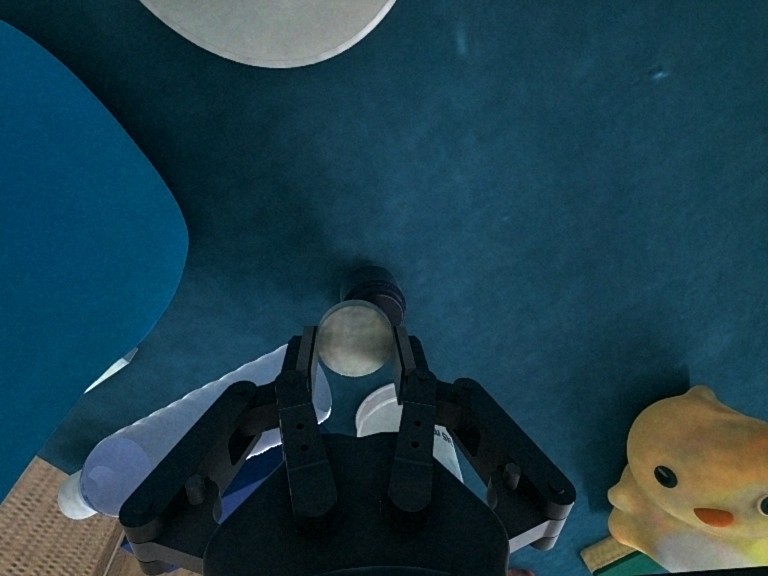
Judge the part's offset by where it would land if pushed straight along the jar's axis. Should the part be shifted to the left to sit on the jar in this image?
No
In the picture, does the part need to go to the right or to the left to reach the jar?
It needs to go to the right.
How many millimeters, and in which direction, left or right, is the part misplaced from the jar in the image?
14.1 mm, left
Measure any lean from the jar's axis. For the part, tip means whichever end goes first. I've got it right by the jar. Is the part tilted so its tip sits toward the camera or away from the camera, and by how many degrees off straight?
Tip away from the camera, 12°
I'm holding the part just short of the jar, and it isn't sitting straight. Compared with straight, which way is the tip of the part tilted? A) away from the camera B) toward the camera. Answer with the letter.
A
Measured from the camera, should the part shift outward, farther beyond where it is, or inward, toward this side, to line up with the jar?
Outward
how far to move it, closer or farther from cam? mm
farther, 5.5 mm
